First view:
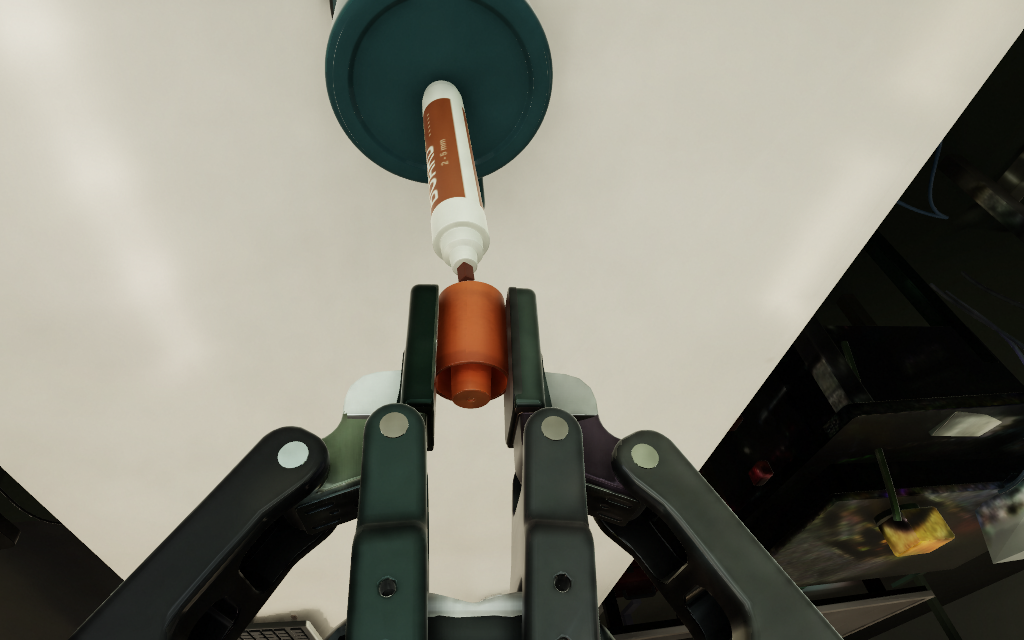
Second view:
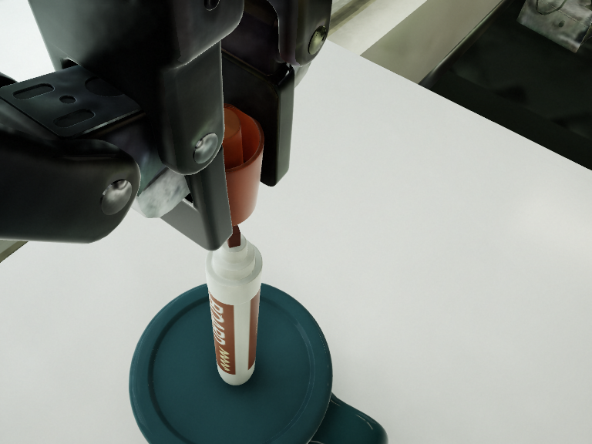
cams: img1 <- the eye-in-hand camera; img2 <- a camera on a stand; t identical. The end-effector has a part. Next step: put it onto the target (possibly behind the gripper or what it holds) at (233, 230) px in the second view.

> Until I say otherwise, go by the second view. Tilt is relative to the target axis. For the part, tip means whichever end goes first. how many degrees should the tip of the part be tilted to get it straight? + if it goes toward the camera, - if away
+7°
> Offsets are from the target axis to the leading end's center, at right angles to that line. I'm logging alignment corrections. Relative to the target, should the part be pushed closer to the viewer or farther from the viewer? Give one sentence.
It should be pushed closer to the viewer.
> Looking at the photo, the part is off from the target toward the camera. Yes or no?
No
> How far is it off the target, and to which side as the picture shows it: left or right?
2.6 mm to the left
